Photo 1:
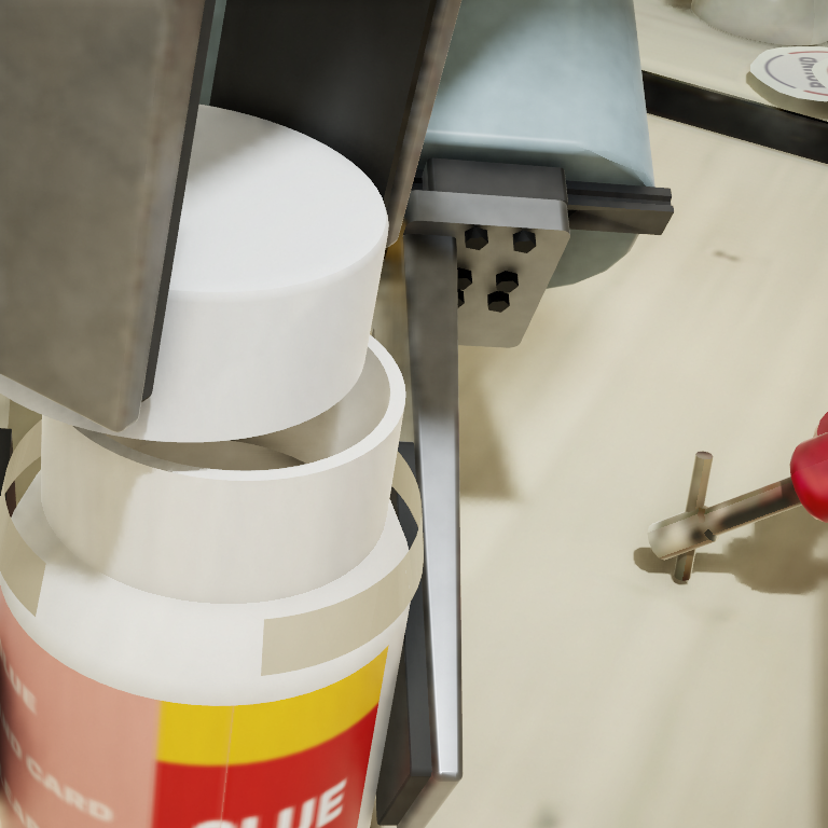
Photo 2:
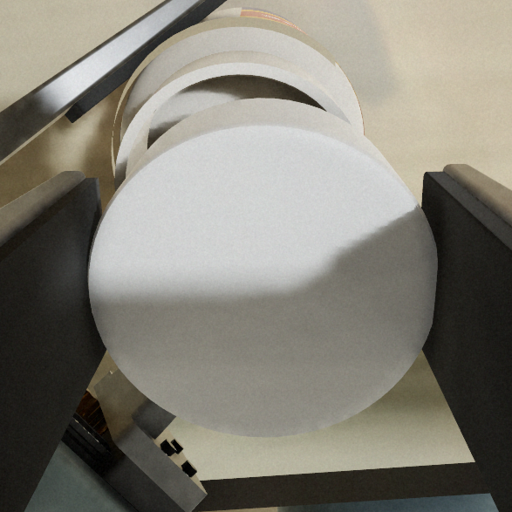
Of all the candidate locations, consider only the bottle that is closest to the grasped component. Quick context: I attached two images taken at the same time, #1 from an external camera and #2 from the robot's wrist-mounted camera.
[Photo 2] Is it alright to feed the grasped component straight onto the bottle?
Not yet. Shift the grasped component 4.0 mm to the left and 8.0 mm toward the viewer. Then slide it straight on.
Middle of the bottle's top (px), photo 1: (227, 372)
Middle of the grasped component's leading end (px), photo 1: (161, 324)
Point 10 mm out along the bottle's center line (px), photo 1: (233, 305)
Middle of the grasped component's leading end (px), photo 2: (261, 244)
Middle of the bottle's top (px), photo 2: (240, 191)
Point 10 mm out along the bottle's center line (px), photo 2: (239, 212)
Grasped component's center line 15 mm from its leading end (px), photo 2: (261, 283)
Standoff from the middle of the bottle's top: 5.8 mm
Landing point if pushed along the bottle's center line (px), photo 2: (261, 231)
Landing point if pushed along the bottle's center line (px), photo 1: (158, 362)
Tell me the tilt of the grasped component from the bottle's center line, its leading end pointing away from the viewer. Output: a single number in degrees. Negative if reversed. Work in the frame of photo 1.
0
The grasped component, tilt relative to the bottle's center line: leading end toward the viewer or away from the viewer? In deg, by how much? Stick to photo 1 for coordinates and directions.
0°
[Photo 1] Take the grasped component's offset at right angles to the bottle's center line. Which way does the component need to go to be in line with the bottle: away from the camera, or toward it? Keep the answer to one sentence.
It needs to go toward the camera.
